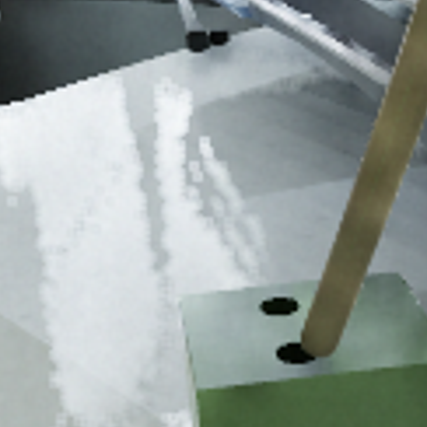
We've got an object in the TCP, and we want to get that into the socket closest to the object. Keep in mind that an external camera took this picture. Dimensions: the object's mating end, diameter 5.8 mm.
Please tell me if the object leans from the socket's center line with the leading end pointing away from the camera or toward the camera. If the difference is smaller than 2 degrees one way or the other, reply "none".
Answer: Away
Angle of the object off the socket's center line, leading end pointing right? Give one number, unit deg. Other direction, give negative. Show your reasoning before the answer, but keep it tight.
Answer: Leading end at (315, 348)
30 mm back along its center line: (380, 177)
If it were straight, that would be at (308, 156)
The difference has a component of 69.5 px right
At about 7.58 px/mm, that's 69.5 / 7.58 = 9.2 mm
Its back end leans asin(9.2 / 30) = 18° that way, so its leading end points left
Final answer: -18
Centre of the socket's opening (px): (297, 352)
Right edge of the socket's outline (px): (319, 352)
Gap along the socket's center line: 2.0 mm
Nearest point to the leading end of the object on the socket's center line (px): (296, 341)
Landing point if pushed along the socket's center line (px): (316, 360)
